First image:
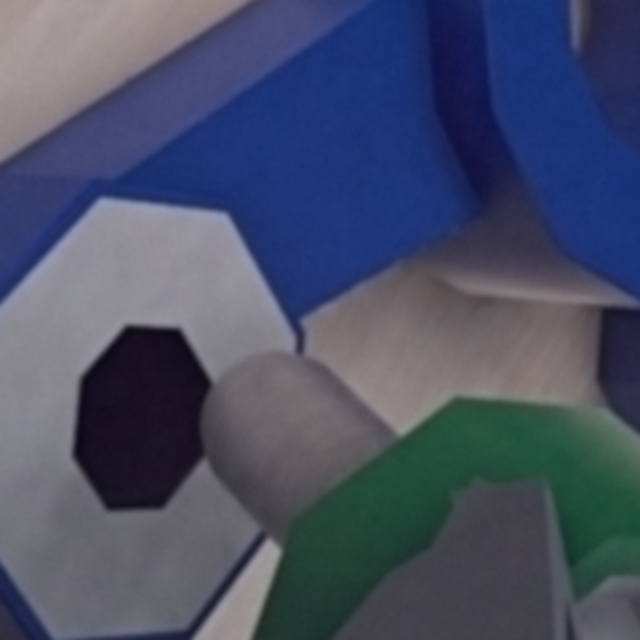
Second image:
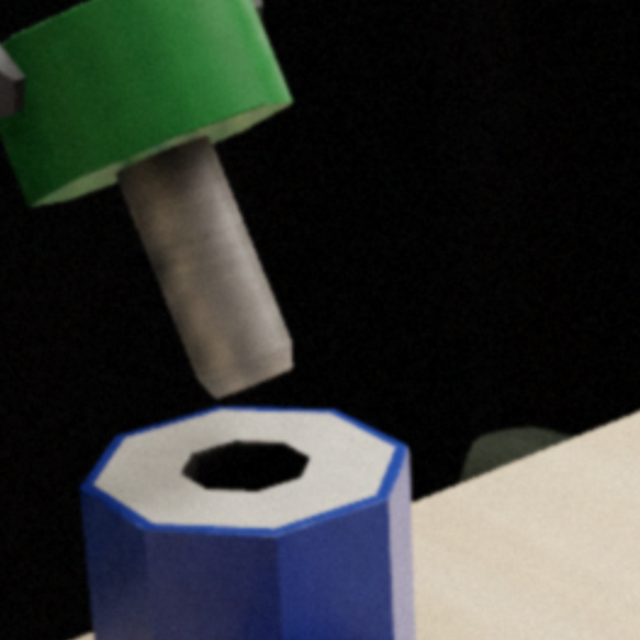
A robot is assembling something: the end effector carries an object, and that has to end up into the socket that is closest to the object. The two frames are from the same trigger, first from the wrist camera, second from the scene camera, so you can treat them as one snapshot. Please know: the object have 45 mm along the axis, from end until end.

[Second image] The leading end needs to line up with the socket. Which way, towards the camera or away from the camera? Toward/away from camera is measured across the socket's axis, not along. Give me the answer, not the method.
away
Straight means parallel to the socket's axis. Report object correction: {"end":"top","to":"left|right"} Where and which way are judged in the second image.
{"end":"top","to":"right"}
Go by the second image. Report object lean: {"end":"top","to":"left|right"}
{"end":"top","to":"left"}
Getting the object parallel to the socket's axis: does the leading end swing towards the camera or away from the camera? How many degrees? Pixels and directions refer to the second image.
19 degrees away
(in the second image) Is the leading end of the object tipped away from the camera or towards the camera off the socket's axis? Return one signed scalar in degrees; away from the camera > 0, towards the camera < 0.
-19
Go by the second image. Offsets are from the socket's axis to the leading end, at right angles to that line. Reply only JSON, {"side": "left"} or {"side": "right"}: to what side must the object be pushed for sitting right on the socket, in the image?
{"side": "left"}
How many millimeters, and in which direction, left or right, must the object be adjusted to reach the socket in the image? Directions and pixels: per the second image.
1.5 mm, left
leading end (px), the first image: [257, 406]
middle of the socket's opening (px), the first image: [144, 417]
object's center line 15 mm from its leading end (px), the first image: [354, 507]
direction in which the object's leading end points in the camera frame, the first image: [-0.52, -0.33, 0.79]
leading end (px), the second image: [254, 383]
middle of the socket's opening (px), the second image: [245, 465]
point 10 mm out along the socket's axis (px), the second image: [240, 385]
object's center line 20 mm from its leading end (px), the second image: [188, 220]
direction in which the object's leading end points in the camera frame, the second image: [0.37, 0.93, 0.03]
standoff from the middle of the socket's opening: 10.8 mm
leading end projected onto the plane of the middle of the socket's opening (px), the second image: [259, 470]
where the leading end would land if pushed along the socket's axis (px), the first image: [158, 393]
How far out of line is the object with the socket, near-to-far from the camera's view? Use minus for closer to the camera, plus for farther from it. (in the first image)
+1.1 mm
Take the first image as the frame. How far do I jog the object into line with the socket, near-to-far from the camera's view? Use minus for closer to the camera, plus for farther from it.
-1.1 mm
